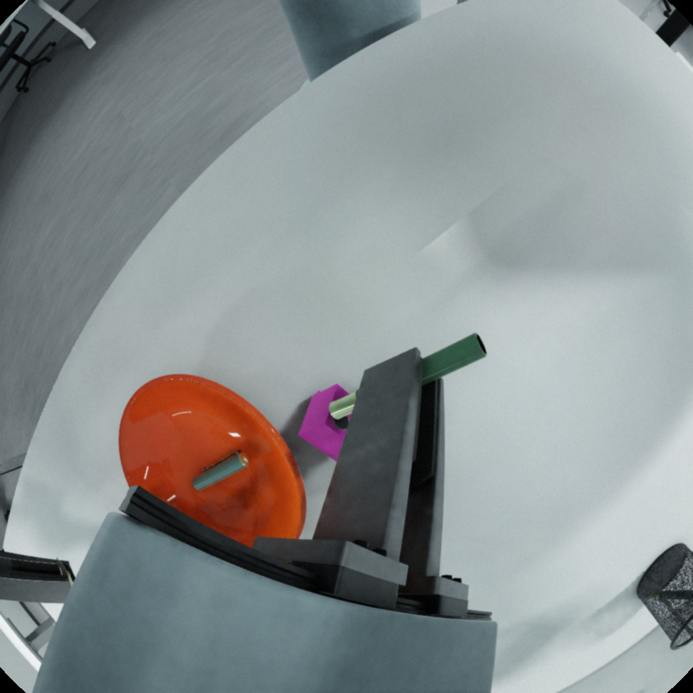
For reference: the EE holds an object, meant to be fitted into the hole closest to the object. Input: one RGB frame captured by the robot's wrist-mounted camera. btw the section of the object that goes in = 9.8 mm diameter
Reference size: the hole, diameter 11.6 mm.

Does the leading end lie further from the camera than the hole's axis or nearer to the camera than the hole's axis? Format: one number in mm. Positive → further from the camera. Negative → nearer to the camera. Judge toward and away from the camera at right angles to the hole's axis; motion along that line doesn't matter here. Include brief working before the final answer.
Leading end at (334, 410), hole at (341, 419)
Gap along the axis ≈ 5.4 mm
Pushed straight in, it lands at (327, 413)
Its miss has a component of 10.1 px nearer to the camera
Scale that way ≈ 1.2 px/mm
Offset = 10.1 / 1.2 = 8.4 mm
=> -8.4

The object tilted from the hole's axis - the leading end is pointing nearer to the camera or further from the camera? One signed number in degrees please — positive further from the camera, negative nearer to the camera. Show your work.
If it were straight, the object would be seen about 48° from end-on
It's seen about 52° from end-on
Its tail end leans 52 - 48 = 4° further from the camera, so its leading end points nearer to the camera
=> -4

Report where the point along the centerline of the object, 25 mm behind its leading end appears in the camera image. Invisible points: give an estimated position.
(371, 395)

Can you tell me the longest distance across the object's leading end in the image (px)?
18

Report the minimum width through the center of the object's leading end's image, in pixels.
11

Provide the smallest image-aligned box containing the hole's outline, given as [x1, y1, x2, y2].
[333, 409, 348, 429]

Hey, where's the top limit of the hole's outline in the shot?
(337, 409)

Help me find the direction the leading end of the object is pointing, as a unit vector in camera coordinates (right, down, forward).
[-0.75, 0.42, 0.51]

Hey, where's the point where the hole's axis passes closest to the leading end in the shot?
(348, 416)
